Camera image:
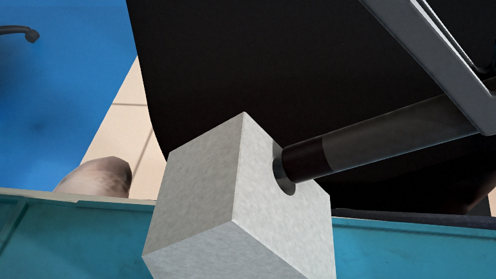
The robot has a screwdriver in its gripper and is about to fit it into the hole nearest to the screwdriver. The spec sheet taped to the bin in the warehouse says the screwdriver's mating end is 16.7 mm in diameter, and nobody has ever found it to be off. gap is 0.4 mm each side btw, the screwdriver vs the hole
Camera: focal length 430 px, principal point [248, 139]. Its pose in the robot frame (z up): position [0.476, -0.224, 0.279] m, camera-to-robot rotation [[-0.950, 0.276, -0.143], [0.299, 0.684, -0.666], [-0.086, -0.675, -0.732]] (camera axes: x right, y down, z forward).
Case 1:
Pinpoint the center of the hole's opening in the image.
[284, 176]

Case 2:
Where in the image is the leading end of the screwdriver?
[289, 165]

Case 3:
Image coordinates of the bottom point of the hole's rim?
[292, 195]

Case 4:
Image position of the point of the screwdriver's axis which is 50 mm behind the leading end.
[405, 130]

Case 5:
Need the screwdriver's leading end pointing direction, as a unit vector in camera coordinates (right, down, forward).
[-0.85, 0.30, 0.44]

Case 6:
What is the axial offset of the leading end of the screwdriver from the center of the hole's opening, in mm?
2.8 mm

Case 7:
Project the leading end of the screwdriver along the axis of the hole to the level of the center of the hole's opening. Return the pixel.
[284, 168]

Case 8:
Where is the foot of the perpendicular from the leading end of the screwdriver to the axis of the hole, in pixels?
[289, 173]

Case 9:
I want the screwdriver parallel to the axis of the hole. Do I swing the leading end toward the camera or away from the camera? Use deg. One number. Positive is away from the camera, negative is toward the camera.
3

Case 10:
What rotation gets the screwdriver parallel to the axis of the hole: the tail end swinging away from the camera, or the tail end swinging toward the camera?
toward

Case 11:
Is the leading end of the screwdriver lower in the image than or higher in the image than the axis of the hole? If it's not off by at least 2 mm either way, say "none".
higher

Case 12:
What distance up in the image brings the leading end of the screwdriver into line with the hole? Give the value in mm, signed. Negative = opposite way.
-3.3

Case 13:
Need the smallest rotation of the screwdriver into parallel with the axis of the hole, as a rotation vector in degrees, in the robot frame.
[3, 6, 2]

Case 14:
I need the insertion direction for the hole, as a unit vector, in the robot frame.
[0.79, -0.28, -0.55]

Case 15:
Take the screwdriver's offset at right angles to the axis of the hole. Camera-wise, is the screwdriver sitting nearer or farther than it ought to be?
farther

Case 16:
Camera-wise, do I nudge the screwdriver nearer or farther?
nearer

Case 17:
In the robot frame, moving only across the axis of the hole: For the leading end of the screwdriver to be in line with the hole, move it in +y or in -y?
+y

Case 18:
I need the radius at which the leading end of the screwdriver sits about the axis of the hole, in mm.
4.5 mm
